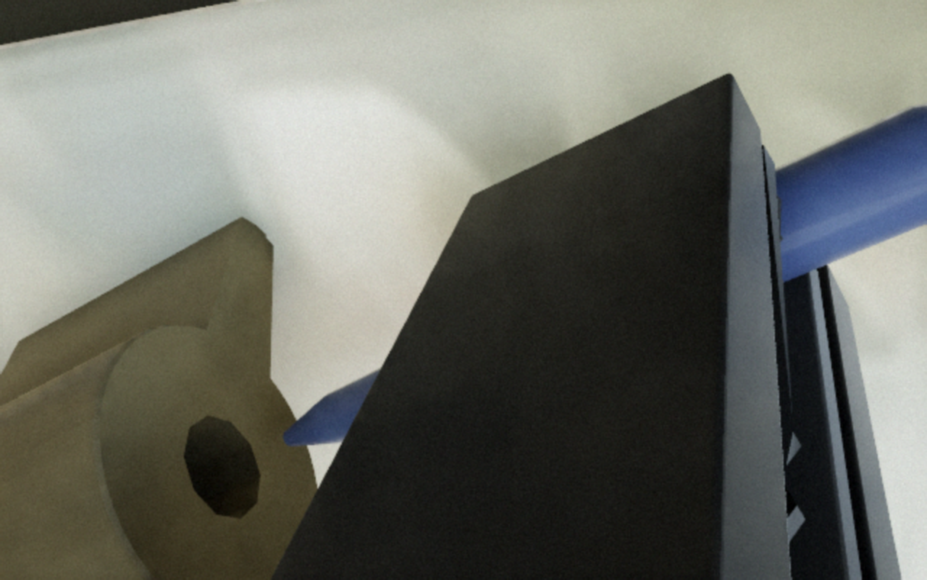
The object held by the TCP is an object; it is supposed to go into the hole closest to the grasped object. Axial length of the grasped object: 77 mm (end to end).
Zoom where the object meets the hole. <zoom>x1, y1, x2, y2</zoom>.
<zoom>100, 270, 410, 580</zoom>
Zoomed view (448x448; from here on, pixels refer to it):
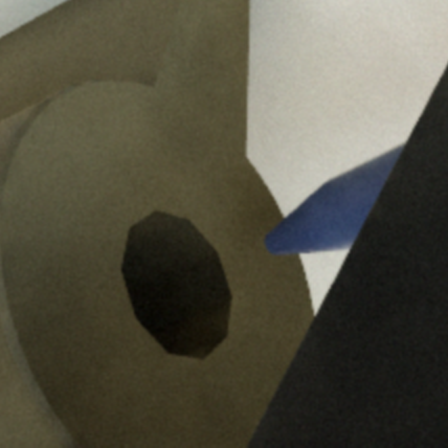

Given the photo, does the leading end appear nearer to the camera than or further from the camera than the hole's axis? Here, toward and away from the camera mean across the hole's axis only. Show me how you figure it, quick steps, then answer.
Leading end at (272, 243), hole at (179, 283)
Gap along the axis ≈ 5.5 mm
Pushed straight in, it lands at (221, 266)
Its miss has a component of 46.2 px further from the camera
Scale that way ≈ 7.7 px/mm
Offset = 46.2 / 7.7 = 6.0 mm
Answer: further

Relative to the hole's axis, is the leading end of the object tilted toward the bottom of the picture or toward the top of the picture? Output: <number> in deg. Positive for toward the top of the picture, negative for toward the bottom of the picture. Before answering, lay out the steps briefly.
Leading end at (272, 243)
10 mm back along its center line: (366, 203)
If it were straight, that would be at (370, 201)
The difference has a component of 0.1 px toward the bottom of the picture
At about 12.55 px/mm, that's 0.1 / 12.55 = 0.0 mm
Its rear end leans asin(0.0 / 10) = 0° that way
Answer: 0

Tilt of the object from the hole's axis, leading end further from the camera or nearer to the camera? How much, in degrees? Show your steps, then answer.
Leading end at (272, 243)
10 mm back along its center line: (366, 203)
If it were straight, that would be at (370, 201)
The difference has a component of 4.1 px nearer to the camera
At about 6.24 px/mm, that's 4.1 / 6.24 = 0.7 mm
Its rear end leans asin(0.7 / 10) = 4° that way, so its leading end points further from the camera
Answer: further, 4°
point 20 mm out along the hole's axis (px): (382, 195)
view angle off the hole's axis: 52°
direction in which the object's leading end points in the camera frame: [-0.83, 0.39, 0.40]
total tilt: 4°
